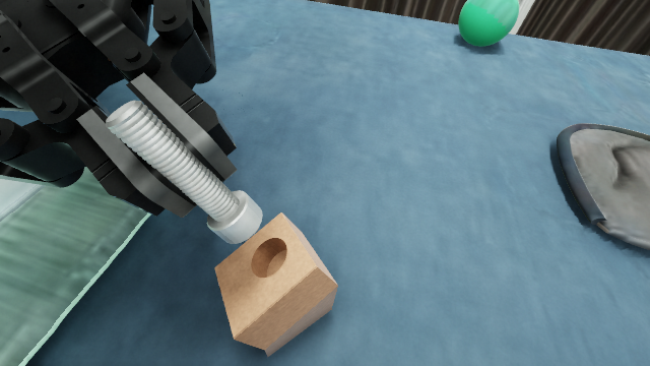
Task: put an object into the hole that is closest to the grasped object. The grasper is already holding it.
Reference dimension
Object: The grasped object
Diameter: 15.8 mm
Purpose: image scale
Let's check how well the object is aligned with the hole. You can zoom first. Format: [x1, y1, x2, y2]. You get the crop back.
[40, 30, 370, 360]
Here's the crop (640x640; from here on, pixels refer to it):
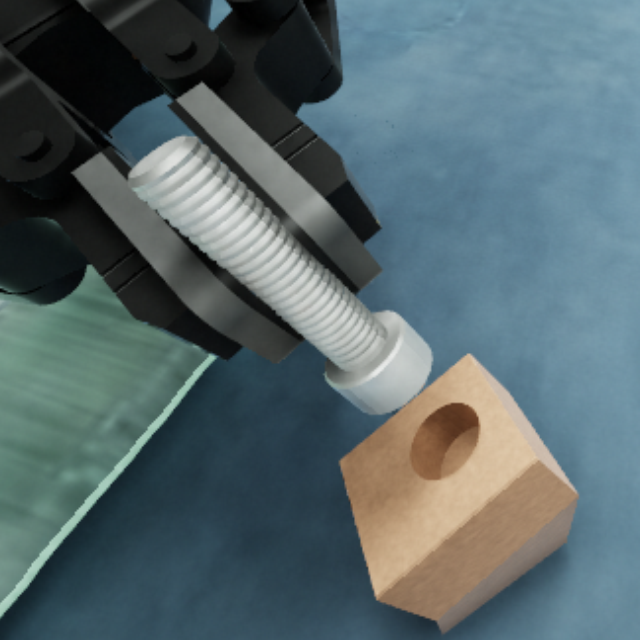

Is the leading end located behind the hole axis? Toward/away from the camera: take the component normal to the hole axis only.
No

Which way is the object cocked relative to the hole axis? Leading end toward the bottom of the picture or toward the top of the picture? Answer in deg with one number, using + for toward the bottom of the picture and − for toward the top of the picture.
3

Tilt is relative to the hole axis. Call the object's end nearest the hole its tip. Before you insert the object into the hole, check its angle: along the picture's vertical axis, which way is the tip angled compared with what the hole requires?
Down

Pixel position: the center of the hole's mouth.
(444, 439)

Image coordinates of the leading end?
(396, 378)

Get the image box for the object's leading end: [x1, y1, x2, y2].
[359, 342, 435, 417]

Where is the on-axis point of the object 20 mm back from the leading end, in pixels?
(322, 309)

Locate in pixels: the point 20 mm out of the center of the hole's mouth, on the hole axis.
(382, 393)

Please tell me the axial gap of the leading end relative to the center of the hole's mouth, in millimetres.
20.8

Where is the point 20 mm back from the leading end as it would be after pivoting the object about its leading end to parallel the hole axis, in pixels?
(316, 314)

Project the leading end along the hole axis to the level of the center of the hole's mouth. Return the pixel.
(459, 428)

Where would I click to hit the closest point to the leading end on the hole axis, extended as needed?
(379, 391)
